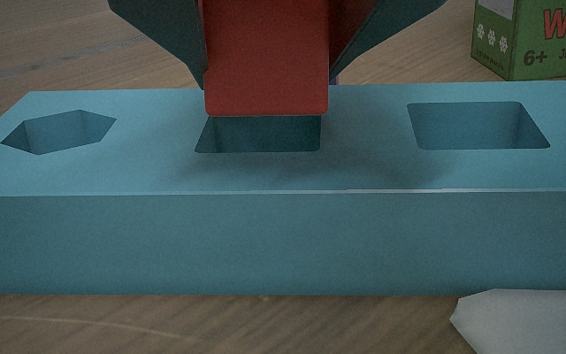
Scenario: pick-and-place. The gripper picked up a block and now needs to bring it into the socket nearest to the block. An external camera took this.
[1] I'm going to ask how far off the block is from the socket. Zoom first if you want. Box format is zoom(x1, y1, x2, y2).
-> zoom(120, 0, 390, 270)
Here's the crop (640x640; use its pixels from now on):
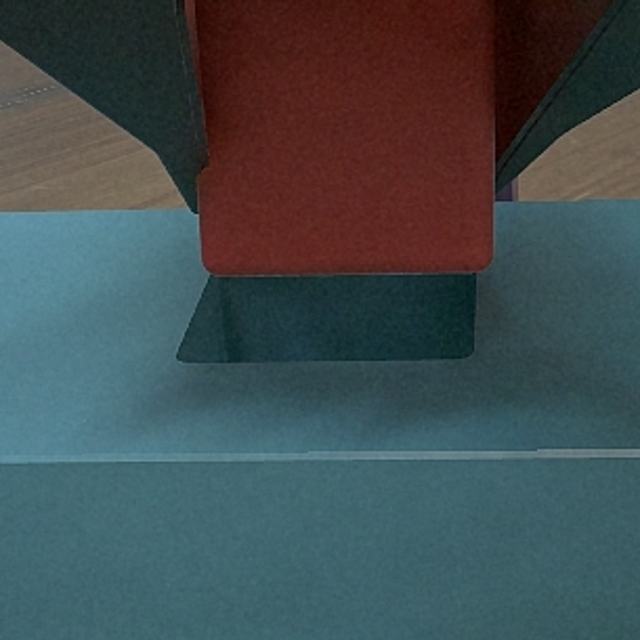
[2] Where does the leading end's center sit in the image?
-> x=353, y=246
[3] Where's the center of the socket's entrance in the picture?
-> x=335, y=301
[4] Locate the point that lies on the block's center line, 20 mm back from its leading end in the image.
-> x=349, y=113
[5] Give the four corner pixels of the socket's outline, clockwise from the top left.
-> x=219, y=253, x=477, y=248, x=473, y=359, x=172, y=363
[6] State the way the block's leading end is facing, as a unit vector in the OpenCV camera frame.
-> [0.02, 0.95, 0.32]
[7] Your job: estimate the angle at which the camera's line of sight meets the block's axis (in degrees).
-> 77°
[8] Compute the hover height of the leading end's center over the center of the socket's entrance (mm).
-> 6.4 mm
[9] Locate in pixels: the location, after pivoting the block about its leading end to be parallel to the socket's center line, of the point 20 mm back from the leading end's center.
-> x=346, y=118
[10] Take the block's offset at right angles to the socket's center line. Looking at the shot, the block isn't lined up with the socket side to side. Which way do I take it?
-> Left
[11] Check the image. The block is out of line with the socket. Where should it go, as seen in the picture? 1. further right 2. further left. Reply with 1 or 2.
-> 2
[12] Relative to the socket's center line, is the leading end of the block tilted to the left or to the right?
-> left
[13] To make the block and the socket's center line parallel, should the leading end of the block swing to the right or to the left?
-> right
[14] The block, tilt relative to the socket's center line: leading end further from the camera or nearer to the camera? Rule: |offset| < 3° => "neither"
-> nearer
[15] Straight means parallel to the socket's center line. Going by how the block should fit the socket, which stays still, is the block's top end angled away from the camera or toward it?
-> The top end is angled 8 degrees away from the camera.
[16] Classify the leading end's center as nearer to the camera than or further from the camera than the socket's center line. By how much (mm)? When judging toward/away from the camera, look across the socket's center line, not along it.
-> further, 6.1 mm
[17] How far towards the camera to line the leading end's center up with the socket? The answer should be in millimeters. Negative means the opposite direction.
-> 6.1
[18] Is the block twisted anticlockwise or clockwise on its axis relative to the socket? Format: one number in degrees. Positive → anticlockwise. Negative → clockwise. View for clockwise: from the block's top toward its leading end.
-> 2
